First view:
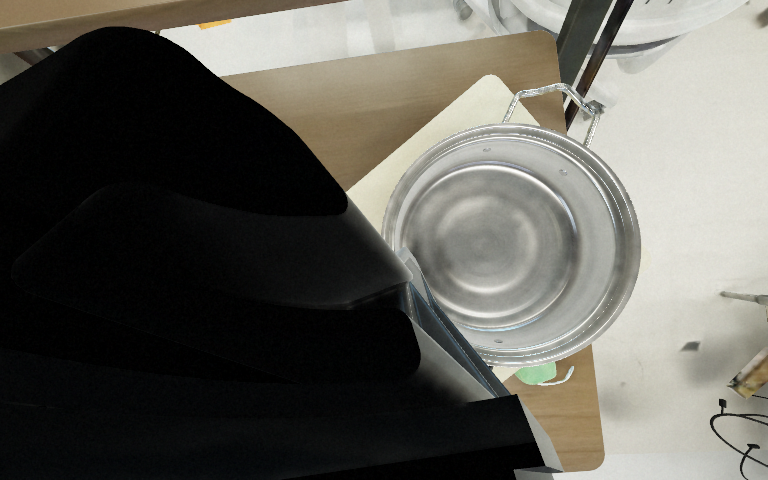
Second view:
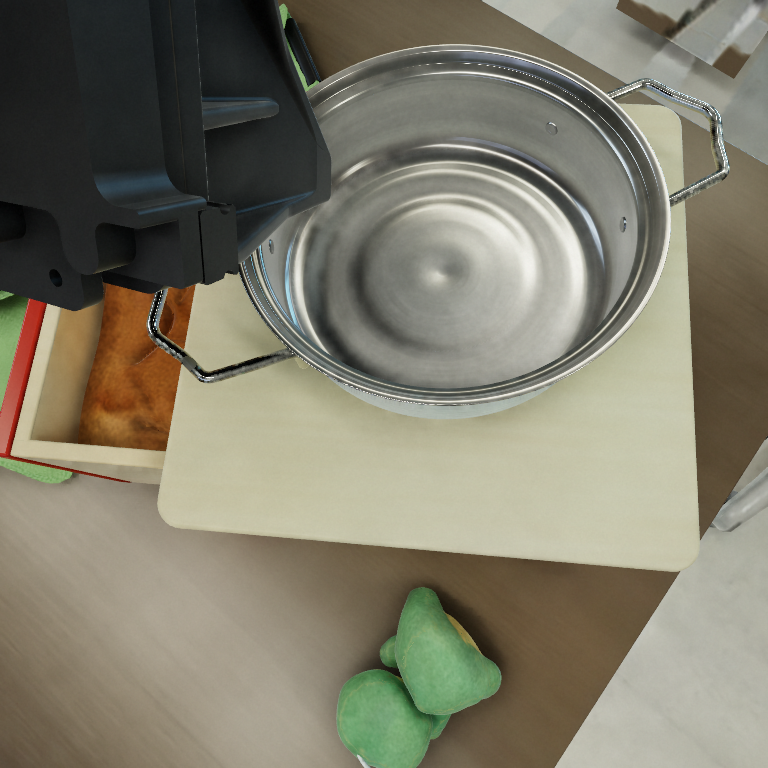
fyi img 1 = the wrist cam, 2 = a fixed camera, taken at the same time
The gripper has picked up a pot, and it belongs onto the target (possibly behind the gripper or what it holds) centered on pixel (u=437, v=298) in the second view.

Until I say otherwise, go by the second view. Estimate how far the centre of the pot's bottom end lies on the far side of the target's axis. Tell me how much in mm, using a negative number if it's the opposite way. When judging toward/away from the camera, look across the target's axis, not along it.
0.5

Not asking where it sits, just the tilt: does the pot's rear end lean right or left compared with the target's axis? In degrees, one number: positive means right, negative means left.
-3

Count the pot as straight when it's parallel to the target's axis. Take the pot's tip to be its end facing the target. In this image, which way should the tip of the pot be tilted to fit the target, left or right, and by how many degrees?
Left, 3 degrees

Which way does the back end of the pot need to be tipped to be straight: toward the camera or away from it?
The back end needs to be tipped toward the camera.

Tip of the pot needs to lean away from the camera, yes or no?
Yes

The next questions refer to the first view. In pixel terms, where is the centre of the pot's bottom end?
(483, 244)

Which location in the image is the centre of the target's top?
(473, 245)

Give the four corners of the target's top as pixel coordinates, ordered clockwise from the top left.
(298, 230), (492, 68), (659, 261), (453, 422)

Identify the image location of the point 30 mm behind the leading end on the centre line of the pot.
(501, 241)

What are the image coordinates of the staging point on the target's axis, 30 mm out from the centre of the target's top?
(492, 246)

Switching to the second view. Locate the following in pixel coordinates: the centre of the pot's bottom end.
(442, 272)

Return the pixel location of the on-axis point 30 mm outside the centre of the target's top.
(443, 253)

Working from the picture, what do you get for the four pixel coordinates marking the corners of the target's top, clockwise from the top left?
(230, 83), (682, 104), (703, 575), (151, 525)

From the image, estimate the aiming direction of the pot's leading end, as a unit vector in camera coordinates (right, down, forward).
[0.08, 0.36, 0.93]

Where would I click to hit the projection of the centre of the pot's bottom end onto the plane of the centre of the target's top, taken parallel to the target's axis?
(439, 297)

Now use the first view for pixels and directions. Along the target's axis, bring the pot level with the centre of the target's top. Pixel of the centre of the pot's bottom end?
(473, 244)
